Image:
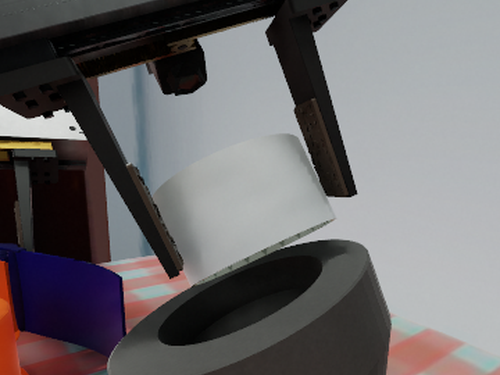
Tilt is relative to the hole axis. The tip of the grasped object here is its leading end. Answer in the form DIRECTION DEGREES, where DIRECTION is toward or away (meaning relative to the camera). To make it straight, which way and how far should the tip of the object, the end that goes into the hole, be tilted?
away 15
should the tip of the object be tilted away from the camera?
yes
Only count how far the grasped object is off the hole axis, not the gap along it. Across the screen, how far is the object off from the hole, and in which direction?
19 mm to the right
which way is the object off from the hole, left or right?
right
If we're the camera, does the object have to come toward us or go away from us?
toward us
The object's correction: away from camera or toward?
Toward the camera.
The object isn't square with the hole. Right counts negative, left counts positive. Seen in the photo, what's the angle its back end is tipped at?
2°
